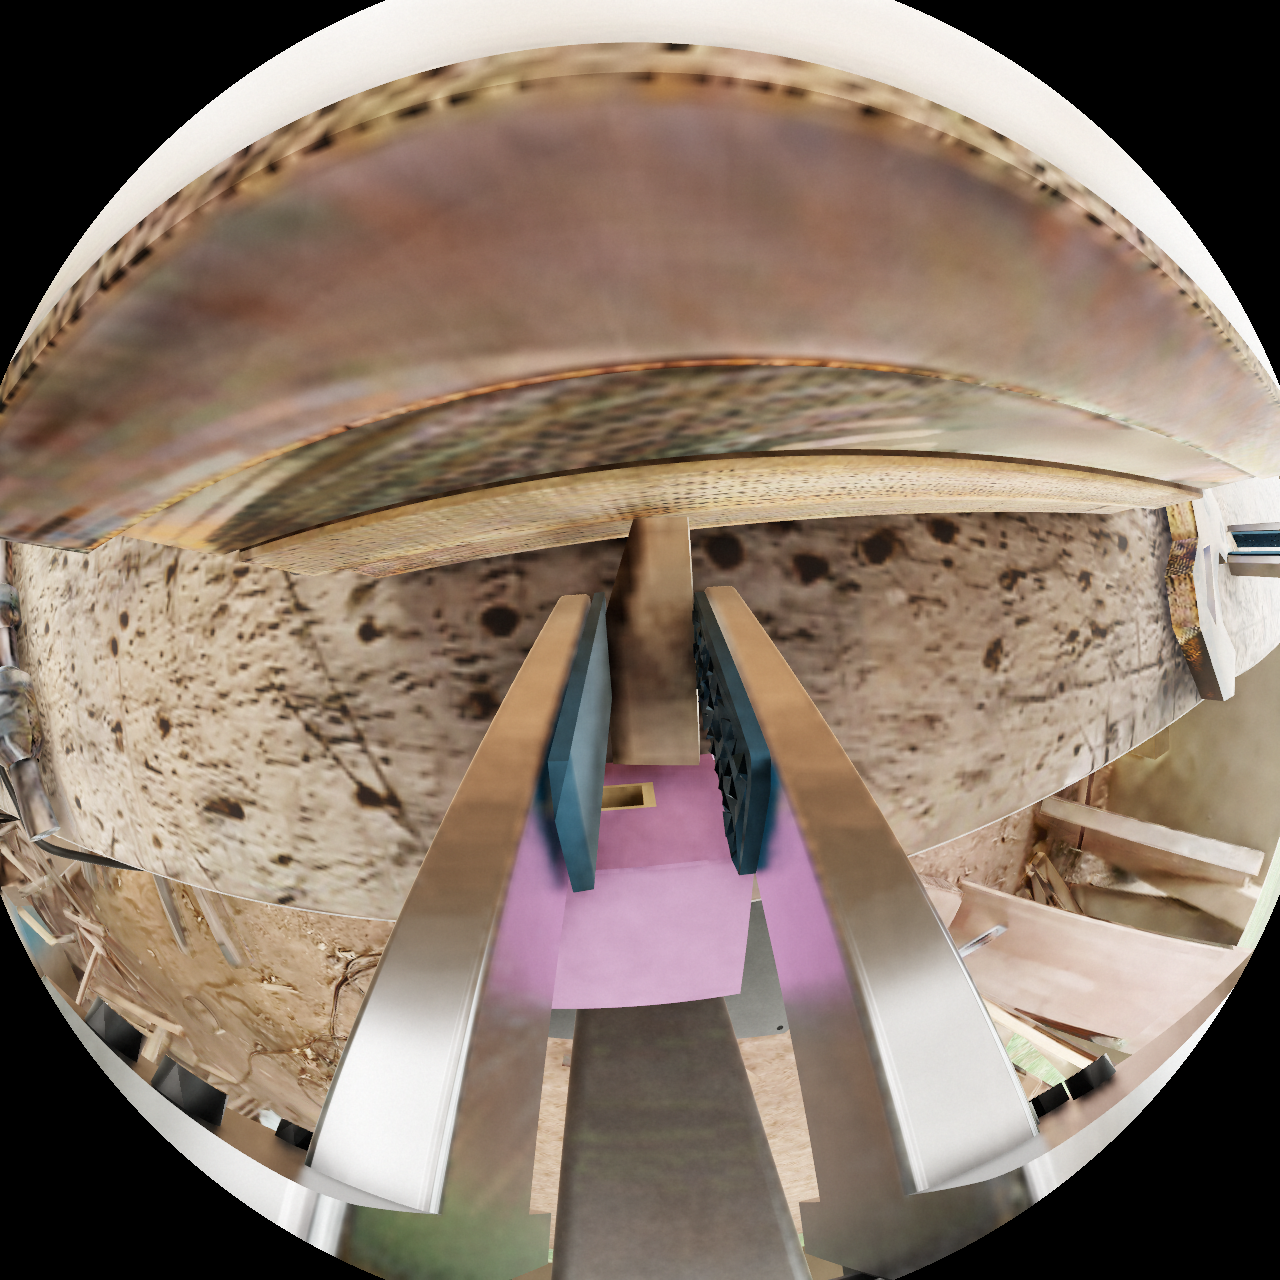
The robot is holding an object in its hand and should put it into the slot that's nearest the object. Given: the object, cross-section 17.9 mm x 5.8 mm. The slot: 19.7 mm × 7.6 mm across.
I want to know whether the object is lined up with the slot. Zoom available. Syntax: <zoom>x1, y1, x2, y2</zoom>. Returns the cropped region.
<zoom>430, 450, 900, 920</zoom>
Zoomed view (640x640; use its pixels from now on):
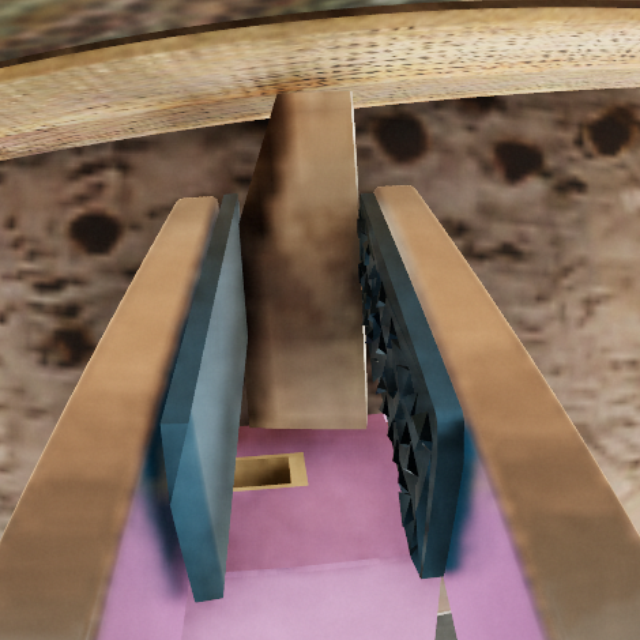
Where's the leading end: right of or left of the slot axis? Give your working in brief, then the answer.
Leading end at (309, 420), slot at (224, 474)
Gap along the axis ≈ 5.1 mm
Pushed straight in, it lands at (311, 448)
Its miss has a component of 88.4 px right
Scale that way ≈ 6.45 px/mm
Offset = 88.4 / 6.45 = 13.7 mm
Answer: right
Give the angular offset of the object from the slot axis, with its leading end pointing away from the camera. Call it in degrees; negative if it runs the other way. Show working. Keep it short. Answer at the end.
Leading end at (309, 420)
30 mm back along its center line: (298, 231)
If it were straight, that would be at (297, 231)
The difference has a component of 0.7 px farther from the camera
At about 1.61 px/mm, that's 0.7 / 1.61 = 0.4 mm
Its tail end leans asin(0.4 / 30) = 1° that way, so its leading end points closer to the camera
Answer: -1
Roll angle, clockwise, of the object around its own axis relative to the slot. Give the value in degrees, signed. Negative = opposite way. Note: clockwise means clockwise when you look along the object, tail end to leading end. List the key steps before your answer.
Across its leading end, its midline runs from (253, 419) to (367, 420)
Matched to the slot, that would run from (252, 425) to (366, 414)
So it's rolled about 11° clockwise
Answer: 11
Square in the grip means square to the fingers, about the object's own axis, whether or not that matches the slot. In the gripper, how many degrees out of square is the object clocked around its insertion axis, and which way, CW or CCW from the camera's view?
8° CW
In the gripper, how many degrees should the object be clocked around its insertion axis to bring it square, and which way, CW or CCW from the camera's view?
8° CCW
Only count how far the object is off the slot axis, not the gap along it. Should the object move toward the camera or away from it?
toward
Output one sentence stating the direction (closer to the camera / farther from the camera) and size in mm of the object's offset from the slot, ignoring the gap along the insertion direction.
The object is 5.5 mm farther from the camera.
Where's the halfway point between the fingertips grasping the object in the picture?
(299, 254)
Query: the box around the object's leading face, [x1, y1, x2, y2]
[249, 411, 367, 429]
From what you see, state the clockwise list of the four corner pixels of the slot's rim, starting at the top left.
(163, 464), (288, 456), (291, 483), (158, 492)
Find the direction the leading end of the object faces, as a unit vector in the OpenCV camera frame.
[0.06, 0.97, 0.24]
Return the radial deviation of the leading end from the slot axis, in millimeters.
14.8
